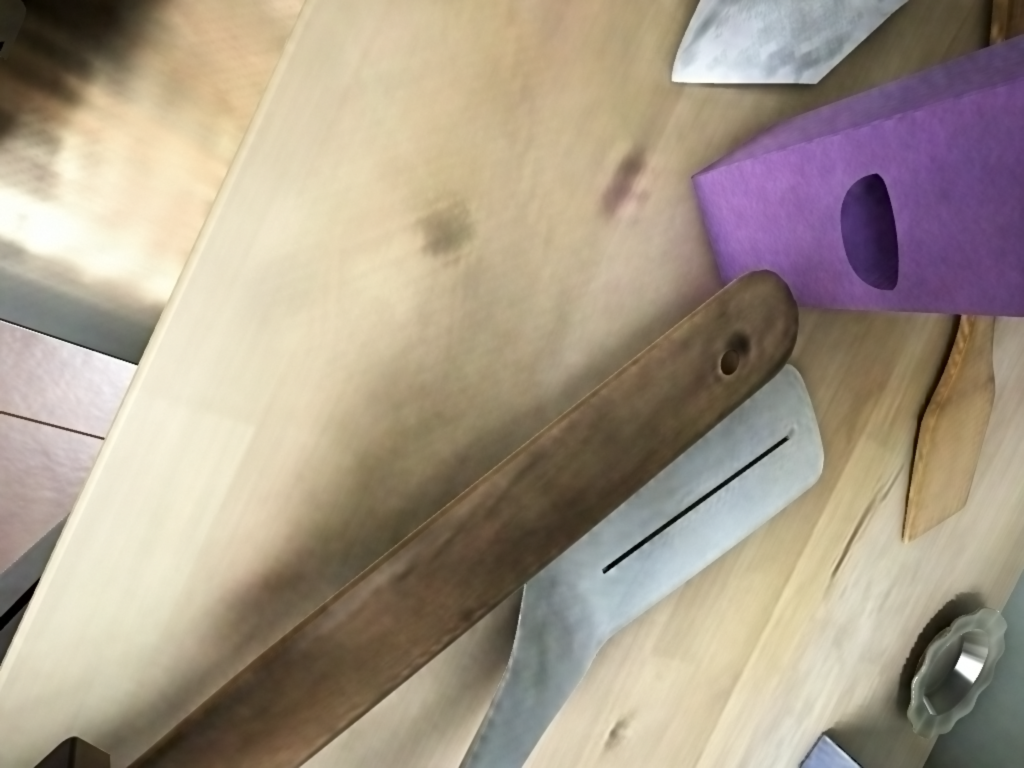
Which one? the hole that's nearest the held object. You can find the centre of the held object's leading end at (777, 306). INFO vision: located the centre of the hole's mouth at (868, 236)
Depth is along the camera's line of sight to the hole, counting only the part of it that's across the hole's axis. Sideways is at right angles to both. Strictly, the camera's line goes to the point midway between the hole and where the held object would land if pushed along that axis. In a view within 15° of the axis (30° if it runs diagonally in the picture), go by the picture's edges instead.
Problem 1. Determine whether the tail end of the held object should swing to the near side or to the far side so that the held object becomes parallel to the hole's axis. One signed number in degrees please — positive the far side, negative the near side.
1.1
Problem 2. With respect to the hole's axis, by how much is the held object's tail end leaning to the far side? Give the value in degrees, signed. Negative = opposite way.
-1.1
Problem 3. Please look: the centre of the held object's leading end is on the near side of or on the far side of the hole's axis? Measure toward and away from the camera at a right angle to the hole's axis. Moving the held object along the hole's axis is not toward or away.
far side
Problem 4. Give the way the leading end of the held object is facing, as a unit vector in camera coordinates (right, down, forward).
[0.79, -0.56, 0.24]
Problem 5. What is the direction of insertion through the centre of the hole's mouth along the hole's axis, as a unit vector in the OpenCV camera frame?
[0.80, -0.56, 0.21]
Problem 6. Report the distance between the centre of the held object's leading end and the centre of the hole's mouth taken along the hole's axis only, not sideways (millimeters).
23.9 mm
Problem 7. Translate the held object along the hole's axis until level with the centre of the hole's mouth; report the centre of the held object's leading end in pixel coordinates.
(839, 258)
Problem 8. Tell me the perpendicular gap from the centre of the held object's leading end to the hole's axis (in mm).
9.3 mm
